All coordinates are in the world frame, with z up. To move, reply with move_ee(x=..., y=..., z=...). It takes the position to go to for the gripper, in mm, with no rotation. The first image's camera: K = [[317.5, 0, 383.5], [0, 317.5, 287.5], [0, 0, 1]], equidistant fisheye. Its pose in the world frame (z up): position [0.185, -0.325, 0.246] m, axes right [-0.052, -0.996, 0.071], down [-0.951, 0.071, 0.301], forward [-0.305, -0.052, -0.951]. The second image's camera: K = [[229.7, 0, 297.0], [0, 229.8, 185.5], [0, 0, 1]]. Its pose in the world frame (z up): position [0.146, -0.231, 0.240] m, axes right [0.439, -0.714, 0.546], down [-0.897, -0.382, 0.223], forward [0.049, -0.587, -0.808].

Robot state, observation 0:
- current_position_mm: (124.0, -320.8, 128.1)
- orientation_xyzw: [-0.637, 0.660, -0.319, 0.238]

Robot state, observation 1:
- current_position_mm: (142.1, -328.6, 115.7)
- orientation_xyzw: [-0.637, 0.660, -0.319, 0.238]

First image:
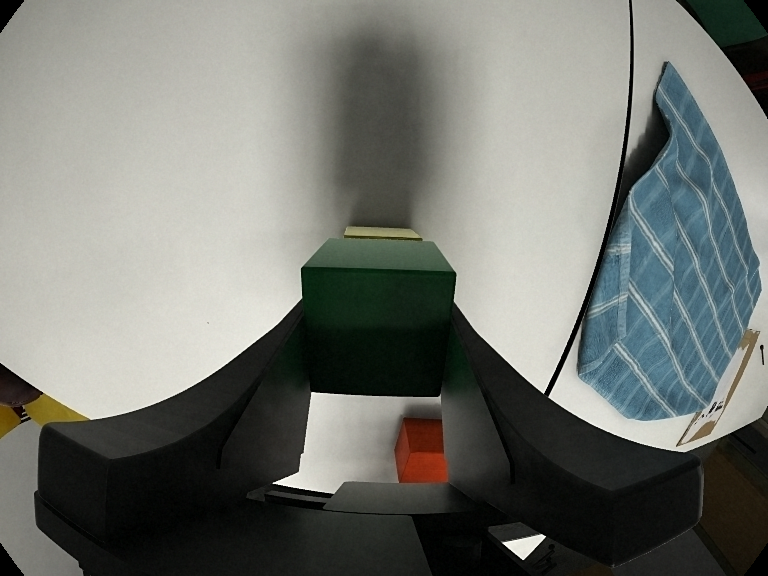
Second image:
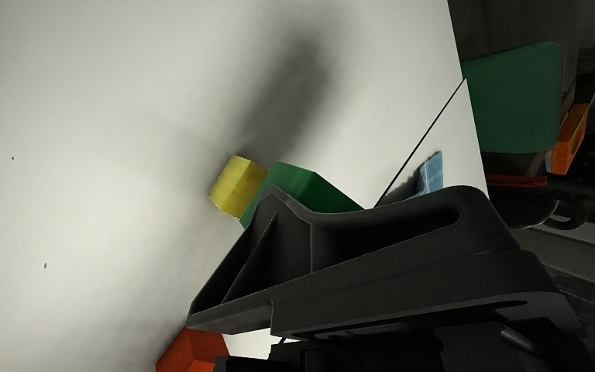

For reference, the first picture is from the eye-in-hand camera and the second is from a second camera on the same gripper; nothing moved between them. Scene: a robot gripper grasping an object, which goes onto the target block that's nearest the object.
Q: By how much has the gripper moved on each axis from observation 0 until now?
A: (18.1, -7.8, -12.4)

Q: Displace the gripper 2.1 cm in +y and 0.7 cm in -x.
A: move_ee(x=135.1, y=-307.6, z=115.7)
